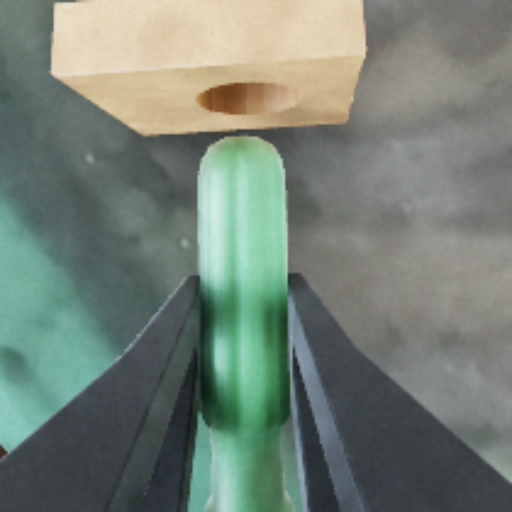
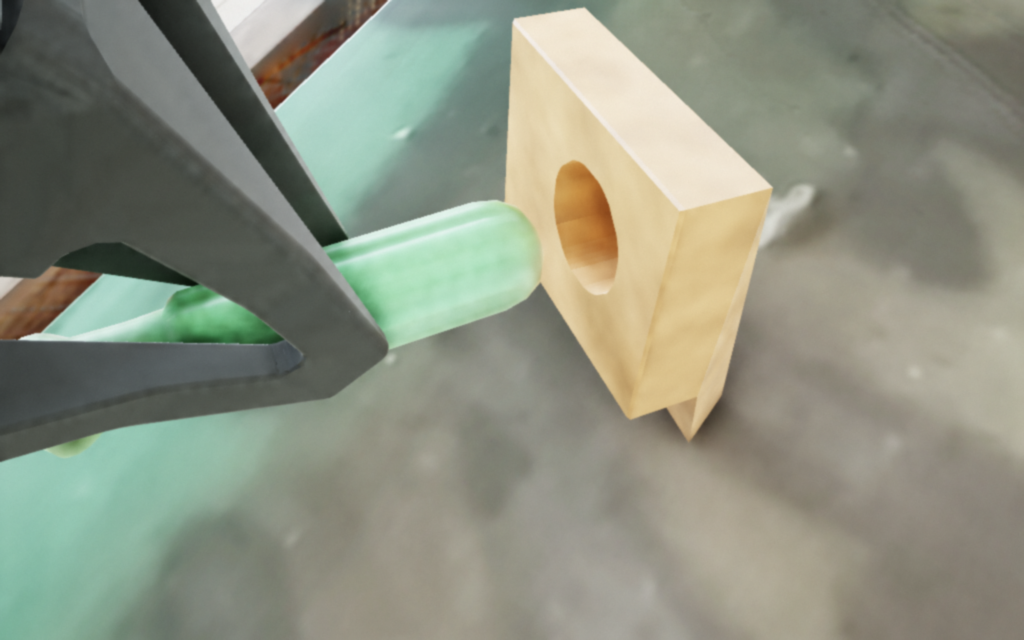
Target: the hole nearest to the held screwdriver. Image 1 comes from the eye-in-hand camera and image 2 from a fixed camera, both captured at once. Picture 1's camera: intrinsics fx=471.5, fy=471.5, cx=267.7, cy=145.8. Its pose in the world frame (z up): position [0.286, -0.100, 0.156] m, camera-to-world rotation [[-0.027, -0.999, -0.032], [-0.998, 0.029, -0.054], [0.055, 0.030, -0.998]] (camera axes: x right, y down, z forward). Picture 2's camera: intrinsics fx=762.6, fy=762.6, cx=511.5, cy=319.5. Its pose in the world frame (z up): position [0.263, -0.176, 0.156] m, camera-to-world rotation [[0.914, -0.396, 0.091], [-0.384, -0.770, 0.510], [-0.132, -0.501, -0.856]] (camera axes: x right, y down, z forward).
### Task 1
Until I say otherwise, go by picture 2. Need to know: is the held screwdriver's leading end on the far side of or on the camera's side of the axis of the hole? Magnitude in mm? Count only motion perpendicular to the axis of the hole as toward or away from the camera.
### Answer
far side, 3.4 mm
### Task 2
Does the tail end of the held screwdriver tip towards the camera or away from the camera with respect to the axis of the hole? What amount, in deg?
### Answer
away, 5°
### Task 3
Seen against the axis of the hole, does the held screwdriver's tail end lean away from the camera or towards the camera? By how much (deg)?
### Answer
away, 5°
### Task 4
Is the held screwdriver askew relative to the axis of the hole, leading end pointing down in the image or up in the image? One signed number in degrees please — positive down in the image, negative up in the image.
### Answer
-3
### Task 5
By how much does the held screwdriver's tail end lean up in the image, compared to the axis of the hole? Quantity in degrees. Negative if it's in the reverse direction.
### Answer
-3
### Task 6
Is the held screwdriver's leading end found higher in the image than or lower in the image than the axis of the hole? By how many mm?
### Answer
lower, 0.1 mm
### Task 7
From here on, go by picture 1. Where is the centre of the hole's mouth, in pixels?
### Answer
[249, 100]
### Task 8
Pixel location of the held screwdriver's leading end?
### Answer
[241, 136]
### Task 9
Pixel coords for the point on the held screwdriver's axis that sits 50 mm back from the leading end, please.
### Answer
[245, 366]
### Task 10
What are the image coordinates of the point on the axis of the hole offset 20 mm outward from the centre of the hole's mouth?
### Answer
[252, 188]
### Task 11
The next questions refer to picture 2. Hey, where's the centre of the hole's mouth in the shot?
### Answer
[583, 229]
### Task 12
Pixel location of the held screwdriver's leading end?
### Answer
[536, 241]
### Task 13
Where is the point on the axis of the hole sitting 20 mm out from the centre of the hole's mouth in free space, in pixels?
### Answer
[476, 256]
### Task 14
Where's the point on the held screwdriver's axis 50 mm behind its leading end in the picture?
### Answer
[251, 332]
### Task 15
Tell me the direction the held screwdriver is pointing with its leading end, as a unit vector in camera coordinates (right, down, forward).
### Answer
[0.93, -0.31, 0.21]
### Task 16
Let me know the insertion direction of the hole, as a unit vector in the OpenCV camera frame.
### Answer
[0.92, -0.26, 0.30]
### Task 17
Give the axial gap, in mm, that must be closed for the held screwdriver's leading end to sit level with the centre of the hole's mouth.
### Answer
7.7 mm
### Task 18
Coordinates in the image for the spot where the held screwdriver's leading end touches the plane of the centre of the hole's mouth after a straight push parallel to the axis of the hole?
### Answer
[576, 231]
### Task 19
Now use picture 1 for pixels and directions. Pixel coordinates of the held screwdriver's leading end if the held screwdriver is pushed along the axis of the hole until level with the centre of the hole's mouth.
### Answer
[240, 104]
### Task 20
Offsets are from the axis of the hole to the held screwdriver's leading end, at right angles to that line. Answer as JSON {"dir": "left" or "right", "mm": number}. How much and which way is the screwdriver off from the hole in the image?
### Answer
{"dir": "left", "mm": 2.0}
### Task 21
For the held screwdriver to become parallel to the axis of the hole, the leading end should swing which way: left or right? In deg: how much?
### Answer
left, 1°
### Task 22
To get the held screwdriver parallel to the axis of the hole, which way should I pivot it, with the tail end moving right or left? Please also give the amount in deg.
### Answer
right, 1°
